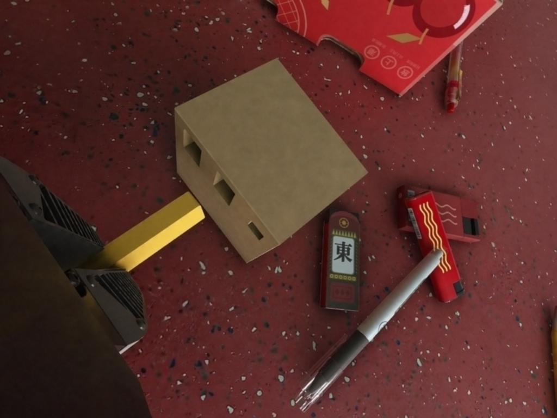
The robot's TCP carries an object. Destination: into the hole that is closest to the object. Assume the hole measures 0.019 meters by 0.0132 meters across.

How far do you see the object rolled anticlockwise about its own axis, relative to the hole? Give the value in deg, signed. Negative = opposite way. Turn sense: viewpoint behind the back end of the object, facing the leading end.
13
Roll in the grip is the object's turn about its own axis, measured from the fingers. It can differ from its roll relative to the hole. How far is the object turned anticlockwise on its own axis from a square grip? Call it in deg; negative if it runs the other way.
13
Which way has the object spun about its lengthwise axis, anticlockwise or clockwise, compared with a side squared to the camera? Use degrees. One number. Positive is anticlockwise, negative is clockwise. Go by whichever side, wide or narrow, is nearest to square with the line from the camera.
25
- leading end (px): (197, 204)
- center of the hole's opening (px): (223, 189)
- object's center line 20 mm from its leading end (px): (157, 231)
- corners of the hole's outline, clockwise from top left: (216, 170), (235, 194), (229, 206), (213, 185)
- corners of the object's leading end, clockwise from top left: (188, 190), (200, 204), (205, 217), (194, 204)
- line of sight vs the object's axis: 83 degrees
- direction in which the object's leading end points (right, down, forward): [0.76, -0.58, 0.31]
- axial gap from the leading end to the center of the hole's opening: 0.0144 m
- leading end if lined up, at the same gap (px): (197, 206)
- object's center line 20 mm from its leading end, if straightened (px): (157, 230)
